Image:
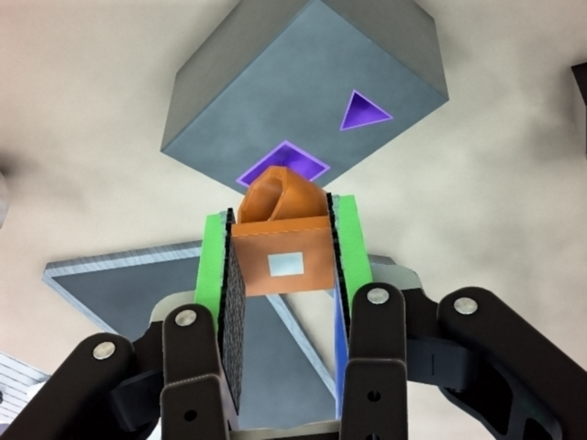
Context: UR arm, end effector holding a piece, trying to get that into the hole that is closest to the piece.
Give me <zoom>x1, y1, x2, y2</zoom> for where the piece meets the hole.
<zoom>150, 50, 410, 310</zoom>
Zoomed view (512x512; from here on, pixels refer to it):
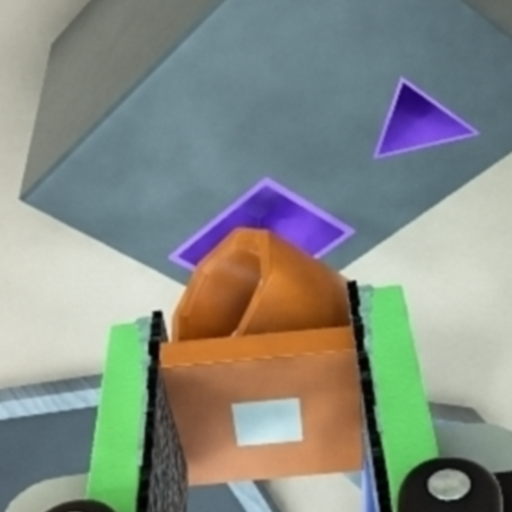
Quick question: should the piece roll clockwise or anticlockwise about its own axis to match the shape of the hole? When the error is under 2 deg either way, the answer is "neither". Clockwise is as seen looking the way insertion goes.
neither
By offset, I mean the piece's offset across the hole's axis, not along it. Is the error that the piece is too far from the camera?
No
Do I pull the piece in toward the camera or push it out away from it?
Push it out away from the camera, 8.7 mm.
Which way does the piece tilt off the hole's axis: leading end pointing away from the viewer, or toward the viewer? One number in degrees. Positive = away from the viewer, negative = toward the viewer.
8.2
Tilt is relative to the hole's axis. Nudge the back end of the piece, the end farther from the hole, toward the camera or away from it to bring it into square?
Away from it
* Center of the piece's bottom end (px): (258, 269)
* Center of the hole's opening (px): (260, 244)
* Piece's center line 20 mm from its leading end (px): (263, 356)
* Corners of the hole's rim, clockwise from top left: (176, 256), (265, 184), (345, 232), (255, 297)
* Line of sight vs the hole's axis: 49.7 deg
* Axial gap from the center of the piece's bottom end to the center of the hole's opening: 12.9 mm
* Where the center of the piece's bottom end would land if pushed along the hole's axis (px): (260, 212)
